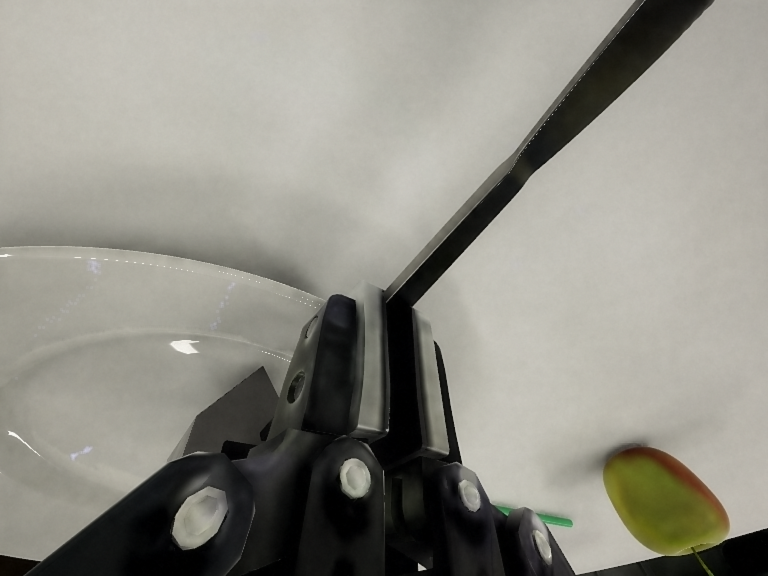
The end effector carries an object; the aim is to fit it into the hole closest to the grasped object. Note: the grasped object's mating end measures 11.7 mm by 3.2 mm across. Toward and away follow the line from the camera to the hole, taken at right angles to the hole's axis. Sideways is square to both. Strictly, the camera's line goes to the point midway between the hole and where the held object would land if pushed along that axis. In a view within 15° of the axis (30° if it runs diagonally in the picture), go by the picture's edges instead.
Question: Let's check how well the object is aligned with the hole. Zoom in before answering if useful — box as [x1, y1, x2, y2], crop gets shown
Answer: [200, 370, 340, 510]
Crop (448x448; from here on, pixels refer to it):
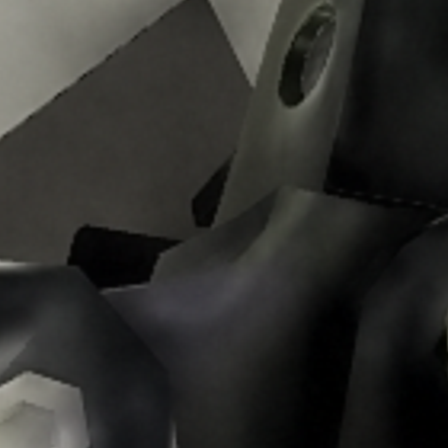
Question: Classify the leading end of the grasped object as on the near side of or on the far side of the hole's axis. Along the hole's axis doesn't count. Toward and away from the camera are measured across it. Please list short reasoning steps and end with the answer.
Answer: Leading end at (236, 207), hole at (146, 273)
Gap along the axis ≈ 4.2 mm
Pushed straight in, it lands at (220, 225)
Its miss has a component of 85.4 px to the far side
Scale that way ≈ 9.17 px/mm
Offset = 85.4 / 9.17 = 9.3 mm
Final answer: far side
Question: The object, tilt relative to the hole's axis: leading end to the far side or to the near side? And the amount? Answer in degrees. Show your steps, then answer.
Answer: If it were straight, the object would be seen about 35° from end-on
It's seen about 34° from end-on
Its rear end leans 35 - 34 = 1° to the near side, so its leading end points to the far side
Final answer: 1° to the far side
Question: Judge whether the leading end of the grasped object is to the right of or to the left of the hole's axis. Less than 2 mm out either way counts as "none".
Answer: right
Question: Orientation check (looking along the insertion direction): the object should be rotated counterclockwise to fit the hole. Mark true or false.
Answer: False
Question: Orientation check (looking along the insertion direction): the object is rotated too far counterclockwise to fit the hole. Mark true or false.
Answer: True
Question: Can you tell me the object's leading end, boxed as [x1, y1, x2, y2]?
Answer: [185, 184, 284, 231]
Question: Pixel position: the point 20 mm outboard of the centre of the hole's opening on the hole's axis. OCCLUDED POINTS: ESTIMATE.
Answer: (230, 178)
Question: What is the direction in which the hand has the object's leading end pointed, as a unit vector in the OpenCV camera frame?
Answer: [-0.59, 0.69, 0.43]
